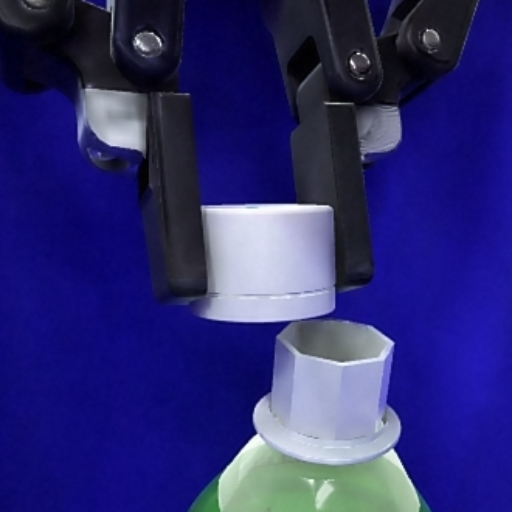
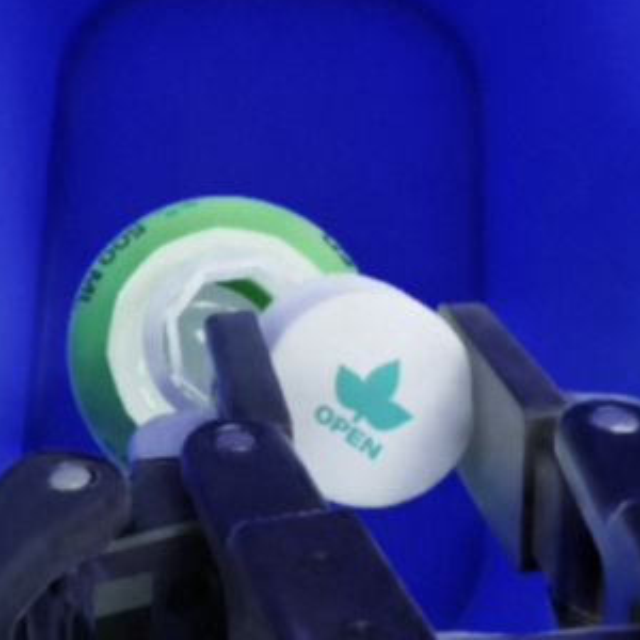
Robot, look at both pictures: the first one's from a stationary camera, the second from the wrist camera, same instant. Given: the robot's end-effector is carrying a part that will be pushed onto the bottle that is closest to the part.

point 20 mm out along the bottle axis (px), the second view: [252, 324]
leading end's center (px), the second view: [340, 370]
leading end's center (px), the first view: [263, 308]
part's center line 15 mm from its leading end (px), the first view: [261, 235]
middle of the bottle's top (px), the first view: [336, 339]
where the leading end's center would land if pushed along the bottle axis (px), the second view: [334, 371]
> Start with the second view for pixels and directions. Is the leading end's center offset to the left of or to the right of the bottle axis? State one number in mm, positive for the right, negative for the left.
14.4
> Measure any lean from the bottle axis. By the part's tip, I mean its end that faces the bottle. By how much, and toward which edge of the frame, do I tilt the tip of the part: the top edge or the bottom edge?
12° toward the bottom edge
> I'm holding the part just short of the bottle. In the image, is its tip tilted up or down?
Up
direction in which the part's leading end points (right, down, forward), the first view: [0.00, 0.99, 0.17]
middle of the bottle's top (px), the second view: [241, 332]
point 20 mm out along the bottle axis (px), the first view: [346, 247]
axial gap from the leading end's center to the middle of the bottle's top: 5.3 mm
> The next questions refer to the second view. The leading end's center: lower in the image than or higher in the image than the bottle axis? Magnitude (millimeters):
6.1 mm lower
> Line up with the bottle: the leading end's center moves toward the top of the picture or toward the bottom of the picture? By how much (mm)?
6.1 mm up
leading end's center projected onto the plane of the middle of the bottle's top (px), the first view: [261, 332]
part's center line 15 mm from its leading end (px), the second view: [360, 391]
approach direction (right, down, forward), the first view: [-0.11, 0.93, 0.34]
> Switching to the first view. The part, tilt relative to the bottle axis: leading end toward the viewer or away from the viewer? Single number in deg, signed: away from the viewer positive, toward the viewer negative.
-11
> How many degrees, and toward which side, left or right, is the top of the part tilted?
6 degrees, left
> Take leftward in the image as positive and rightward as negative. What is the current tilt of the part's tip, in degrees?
-6°
